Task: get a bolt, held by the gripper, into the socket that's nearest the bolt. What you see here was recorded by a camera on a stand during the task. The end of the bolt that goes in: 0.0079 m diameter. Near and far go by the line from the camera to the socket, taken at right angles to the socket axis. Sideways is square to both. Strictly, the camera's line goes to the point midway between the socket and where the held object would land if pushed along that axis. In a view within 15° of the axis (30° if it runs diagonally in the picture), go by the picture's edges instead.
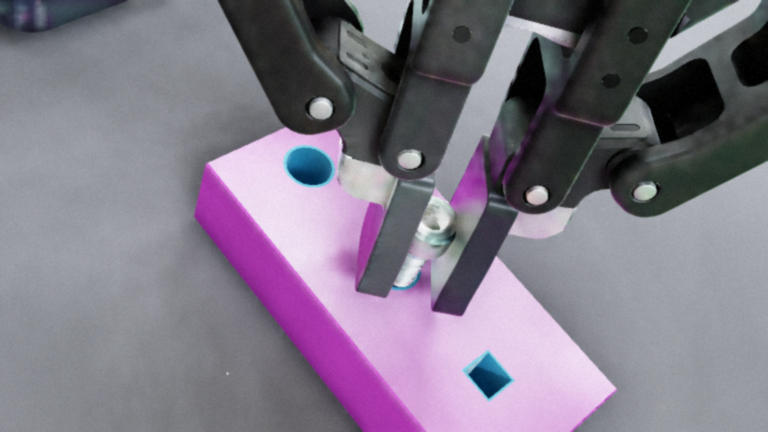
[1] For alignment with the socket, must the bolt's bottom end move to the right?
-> no
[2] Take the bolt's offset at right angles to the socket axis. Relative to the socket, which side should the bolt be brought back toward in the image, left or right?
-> Left
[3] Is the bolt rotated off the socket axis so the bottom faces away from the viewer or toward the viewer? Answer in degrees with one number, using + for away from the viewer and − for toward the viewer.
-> -1
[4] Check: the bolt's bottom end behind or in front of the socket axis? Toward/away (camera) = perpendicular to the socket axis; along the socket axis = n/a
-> in front
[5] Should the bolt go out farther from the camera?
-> Yes
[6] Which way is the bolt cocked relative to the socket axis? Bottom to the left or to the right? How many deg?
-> left, 1 degree
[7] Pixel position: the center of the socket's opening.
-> [394, 266]
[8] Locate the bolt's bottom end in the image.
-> [398, 272]
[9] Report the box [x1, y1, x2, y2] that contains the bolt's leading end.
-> [382, 257, 414, 286]
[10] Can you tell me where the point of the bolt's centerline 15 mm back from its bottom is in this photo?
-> [420, 238]
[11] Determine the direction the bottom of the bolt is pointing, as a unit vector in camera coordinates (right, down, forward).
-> [-0.31, 0.55, 0.78]
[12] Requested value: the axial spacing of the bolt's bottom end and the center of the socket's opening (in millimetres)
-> 1.9 mm
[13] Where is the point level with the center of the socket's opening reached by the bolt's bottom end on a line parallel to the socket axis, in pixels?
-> [396, 276]
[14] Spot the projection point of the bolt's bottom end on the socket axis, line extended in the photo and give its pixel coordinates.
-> [397, 262]
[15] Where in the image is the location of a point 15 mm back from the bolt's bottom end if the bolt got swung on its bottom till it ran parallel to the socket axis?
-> [419, 238]
